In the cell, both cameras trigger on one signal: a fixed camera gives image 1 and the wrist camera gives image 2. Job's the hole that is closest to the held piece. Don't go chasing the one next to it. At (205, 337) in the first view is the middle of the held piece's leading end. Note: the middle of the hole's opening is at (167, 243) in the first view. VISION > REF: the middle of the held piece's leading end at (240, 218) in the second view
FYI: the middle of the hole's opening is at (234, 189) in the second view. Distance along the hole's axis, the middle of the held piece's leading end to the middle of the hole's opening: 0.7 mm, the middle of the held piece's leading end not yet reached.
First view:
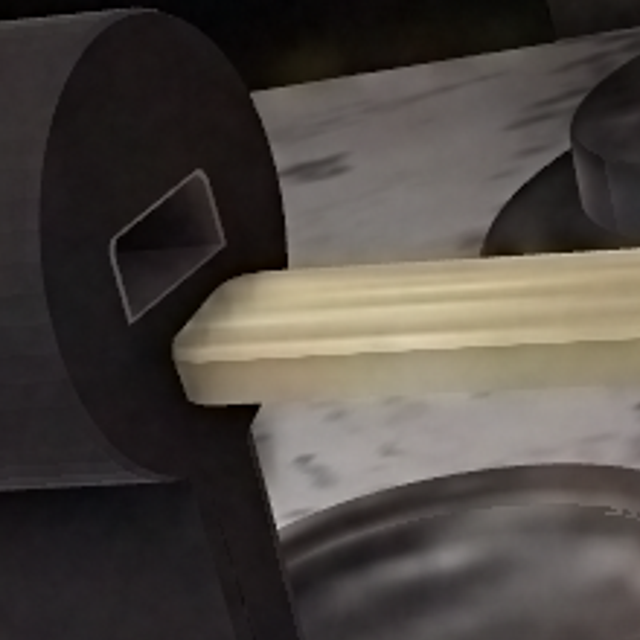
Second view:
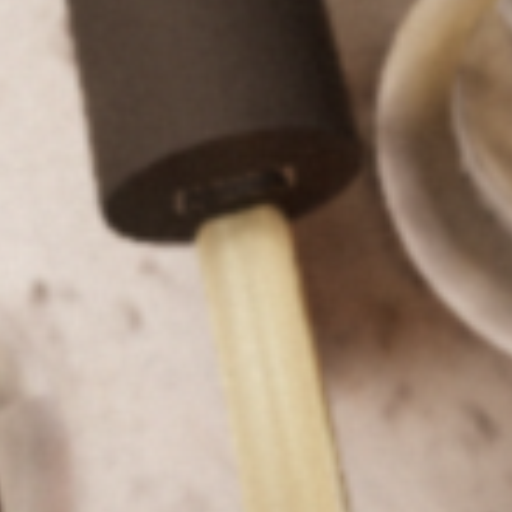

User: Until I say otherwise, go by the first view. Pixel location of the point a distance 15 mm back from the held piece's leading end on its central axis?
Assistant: (473, 322)

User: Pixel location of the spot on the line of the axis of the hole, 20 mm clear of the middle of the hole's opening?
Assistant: (530, 215)

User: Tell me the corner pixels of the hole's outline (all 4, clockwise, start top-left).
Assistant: (111, 243), (201, 169), (221, 244), (132, 319)

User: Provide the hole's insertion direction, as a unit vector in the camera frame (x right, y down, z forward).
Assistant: [-0.82, 0.06, 0.57]

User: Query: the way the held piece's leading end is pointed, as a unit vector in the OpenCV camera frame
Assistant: [-0.81, 0.05, 0.58]

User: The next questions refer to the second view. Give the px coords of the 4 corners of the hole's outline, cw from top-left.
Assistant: (179, 193), (286, 167), (288, 185), (183, 210)

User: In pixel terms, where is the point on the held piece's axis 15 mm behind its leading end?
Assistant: (275, 398)

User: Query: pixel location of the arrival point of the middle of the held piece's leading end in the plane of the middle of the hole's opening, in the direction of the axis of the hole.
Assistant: (238, 210)

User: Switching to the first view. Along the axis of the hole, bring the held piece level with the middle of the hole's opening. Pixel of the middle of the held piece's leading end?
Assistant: (193, 338)

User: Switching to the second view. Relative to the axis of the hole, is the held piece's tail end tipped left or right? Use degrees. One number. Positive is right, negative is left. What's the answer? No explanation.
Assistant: -1

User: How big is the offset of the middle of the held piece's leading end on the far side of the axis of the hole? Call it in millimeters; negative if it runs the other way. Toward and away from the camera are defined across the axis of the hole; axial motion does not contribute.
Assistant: 5.0

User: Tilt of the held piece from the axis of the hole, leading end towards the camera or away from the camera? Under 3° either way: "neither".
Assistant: neither

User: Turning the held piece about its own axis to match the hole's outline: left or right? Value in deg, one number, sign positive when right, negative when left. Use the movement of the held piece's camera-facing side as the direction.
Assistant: 8

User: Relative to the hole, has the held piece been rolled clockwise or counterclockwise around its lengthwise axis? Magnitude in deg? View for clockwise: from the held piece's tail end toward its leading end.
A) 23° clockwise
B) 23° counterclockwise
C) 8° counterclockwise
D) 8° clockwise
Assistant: C

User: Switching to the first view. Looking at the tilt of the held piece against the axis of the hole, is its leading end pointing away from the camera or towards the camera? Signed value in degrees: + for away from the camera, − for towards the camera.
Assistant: 1
